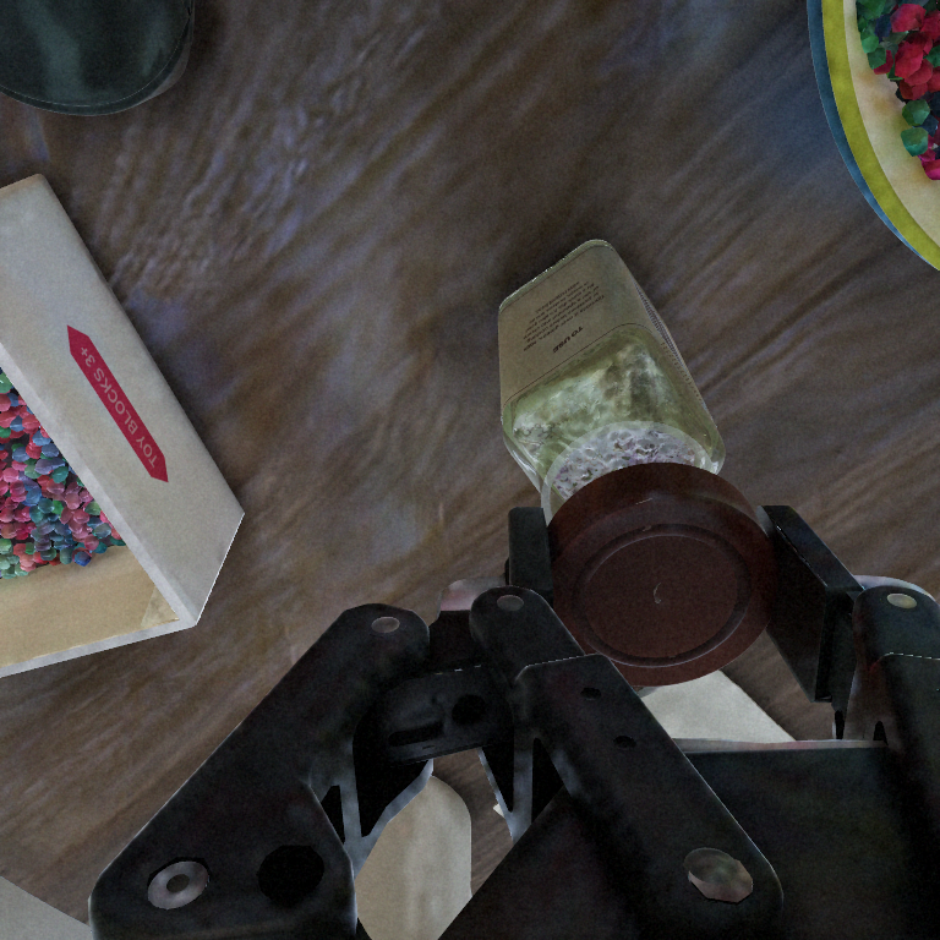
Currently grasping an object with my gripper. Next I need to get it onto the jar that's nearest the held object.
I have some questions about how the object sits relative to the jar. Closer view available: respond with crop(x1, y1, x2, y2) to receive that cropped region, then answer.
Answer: crop(460, 300, 870, 710)
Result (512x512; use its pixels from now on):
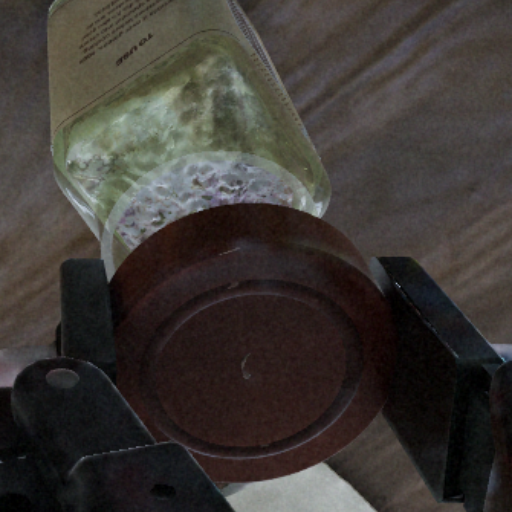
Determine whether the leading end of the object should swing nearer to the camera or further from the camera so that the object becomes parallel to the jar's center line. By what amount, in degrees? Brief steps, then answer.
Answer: If it were straight, the object would be seen about 40° from end-on
It's seen about 37° from end-on
Its tail end leans 40 - 37 = 3° nearer to the camera, so its leading end points further from the camera
So: Nearer, 3°
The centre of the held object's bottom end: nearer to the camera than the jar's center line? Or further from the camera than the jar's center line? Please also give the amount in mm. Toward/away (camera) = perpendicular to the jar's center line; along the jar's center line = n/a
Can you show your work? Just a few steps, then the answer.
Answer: Leading end at [235, 325], jar at [210, 246]
Gap along the axis ≈ 20.2 mm
Pushed straight on, it lands at [215, 253]
Its miss has a component of 8.9 px further from the camera
Scale that way ≈ 4.61 px/mm
Offset = 8.9 / 4.61 = 1.9 mm
So: Further, 1.9 mm
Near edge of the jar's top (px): [185, 154]
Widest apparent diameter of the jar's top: 220 px
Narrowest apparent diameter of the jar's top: 176 px
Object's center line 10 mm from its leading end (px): [247, 364]
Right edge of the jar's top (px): [320, 218]
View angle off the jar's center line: 35°
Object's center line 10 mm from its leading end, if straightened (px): [246, 366]
